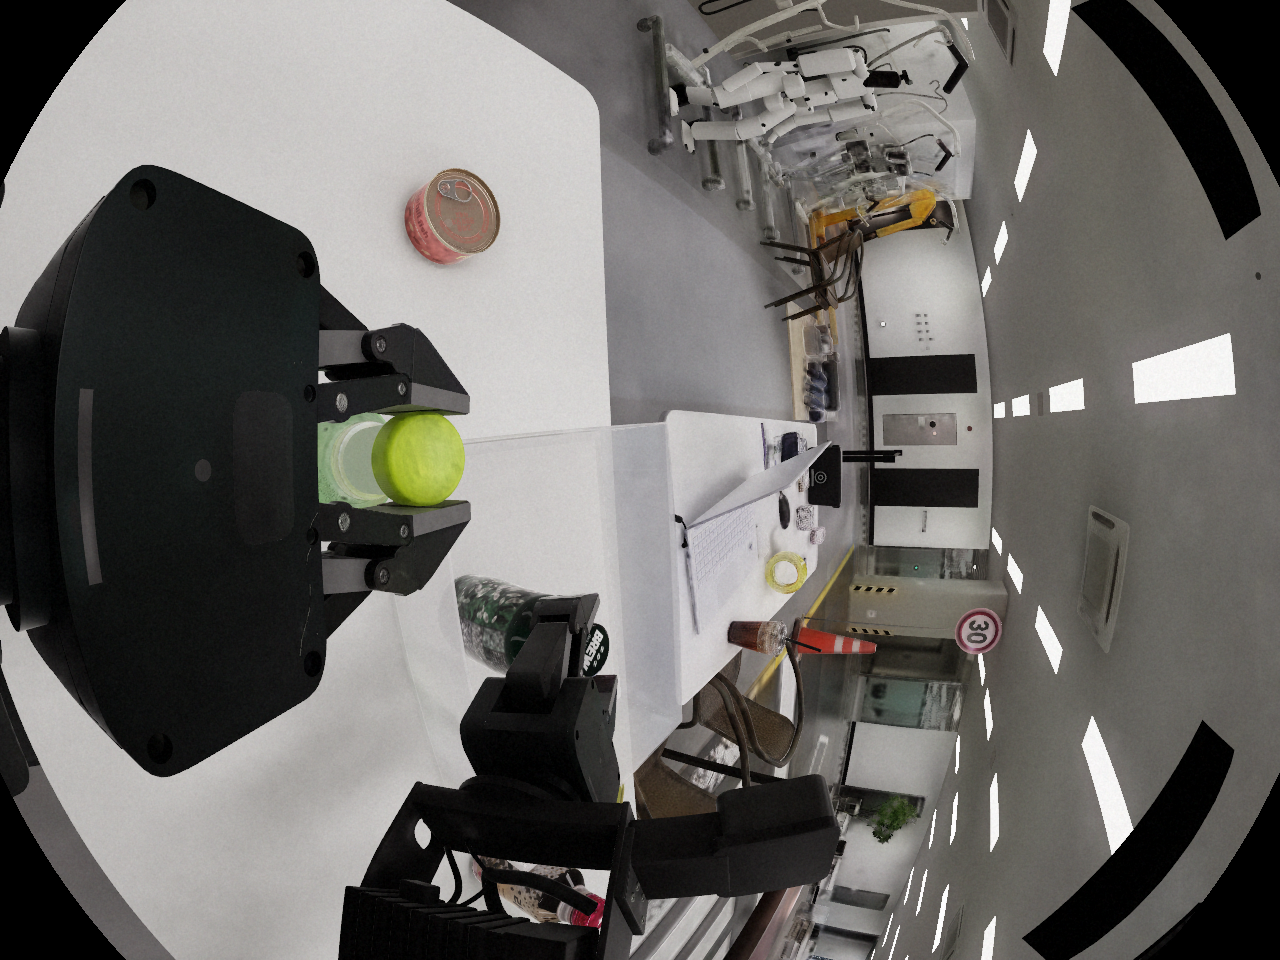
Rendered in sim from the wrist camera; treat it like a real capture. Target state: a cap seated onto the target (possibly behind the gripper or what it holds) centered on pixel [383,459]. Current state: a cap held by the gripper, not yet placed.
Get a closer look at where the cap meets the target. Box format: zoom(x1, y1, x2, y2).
zoom(300, 360, 500, 560)
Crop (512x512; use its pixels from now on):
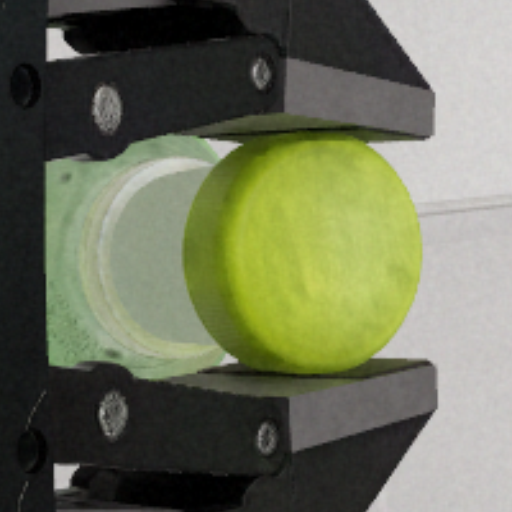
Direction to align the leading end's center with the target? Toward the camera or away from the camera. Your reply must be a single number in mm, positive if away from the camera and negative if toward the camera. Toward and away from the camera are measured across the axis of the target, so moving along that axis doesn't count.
2
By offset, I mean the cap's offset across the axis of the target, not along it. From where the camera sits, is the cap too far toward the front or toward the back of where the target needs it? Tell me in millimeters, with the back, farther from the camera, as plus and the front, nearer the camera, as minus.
-2 mm
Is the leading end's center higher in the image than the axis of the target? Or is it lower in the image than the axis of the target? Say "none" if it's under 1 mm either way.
none
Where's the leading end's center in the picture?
[286, 253]
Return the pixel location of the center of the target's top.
[213, 255]
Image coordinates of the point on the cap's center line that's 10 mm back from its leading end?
[324, 252]
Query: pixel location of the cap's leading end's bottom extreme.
[293, 372]
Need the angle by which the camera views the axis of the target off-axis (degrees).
27 degrees
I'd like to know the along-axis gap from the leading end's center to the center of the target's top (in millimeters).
25 mm
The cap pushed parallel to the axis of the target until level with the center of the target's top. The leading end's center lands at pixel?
[202, 257]
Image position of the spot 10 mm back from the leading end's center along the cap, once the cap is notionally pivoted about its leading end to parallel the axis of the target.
[326, 251]
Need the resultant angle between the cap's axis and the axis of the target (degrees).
2 degrees
